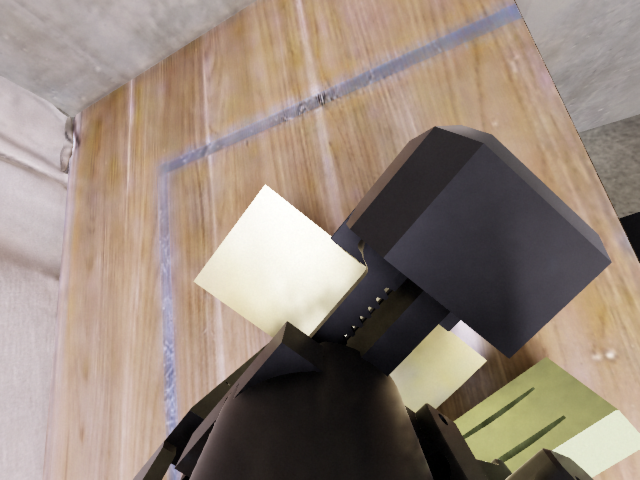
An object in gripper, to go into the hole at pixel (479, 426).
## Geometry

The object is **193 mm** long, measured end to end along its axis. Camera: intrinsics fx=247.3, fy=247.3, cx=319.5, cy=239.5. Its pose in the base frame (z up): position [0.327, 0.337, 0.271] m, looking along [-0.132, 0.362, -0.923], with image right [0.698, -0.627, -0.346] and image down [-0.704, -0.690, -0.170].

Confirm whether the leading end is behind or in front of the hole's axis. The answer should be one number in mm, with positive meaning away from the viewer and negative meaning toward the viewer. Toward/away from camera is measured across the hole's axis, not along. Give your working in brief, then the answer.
Leading end at x=446, y=398, hole at x=479, y=426
Gap along the axis ≈ 7.8 mm
Pushed straight in, it lands at x=453, y=405
Its miss has a component of 33.6 px away from the viewer
Scale that way ≈ 1.45 px/mm
Offset = 33.6 / 1.45 = 23.2 mm
Answer: 23.2

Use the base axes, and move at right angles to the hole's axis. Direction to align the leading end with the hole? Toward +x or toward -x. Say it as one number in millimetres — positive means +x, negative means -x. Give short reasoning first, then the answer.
Move to the right ≈ 3.1 mm, along [0.98, 0.05, -0.19]
Move away from the viewer ≈ -23.2 mm, along [-0.19, 0.43, -0.88]
x: 3.1 × 0.98 + -23.2 × -0.19 = 7.4 mm
Answer: 7.4

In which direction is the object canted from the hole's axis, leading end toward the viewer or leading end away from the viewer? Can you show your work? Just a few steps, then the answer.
Leading end at x=446, y=398
50 mm back along its center line: x=395, y=360
If it were straight, that would be at x=401, y=351
The difference has a component of 1.4 px toward the viewer
At about 0.88 px/mm, that's 1.4 / 0.88 = 1.6 mm
Its back end leans asin(1.6 / 50) = 2° that way, so its leading end points away from the viewer
Answer: away

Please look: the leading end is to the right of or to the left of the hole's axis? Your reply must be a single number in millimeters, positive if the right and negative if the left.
-3.1

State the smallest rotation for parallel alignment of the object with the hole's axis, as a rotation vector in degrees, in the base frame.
[-3, 4, -7]

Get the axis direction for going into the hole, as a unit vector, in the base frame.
[-0.04, -0.90, -0.43]

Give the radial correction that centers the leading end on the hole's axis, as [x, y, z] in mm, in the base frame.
[7.5, -9.7, 19.9]

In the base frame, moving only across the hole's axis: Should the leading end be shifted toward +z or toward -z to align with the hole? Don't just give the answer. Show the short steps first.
Move to the right ≈ 3.1 mm, along [0.98, 0.05, -0.19]
Move away from the viewer ≈ -23.2 mm, along [-0.19, 0.43, -0.88]
z: 3.1 × -0.19 + -23.2 × -0.88 = 19.8 mm
Answer: +z

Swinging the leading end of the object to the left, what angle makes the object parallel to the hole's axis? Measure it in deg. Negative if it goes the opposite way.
8

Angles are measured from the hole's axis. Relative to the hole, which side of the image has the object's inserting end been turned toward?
Right
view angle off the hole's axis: 41°
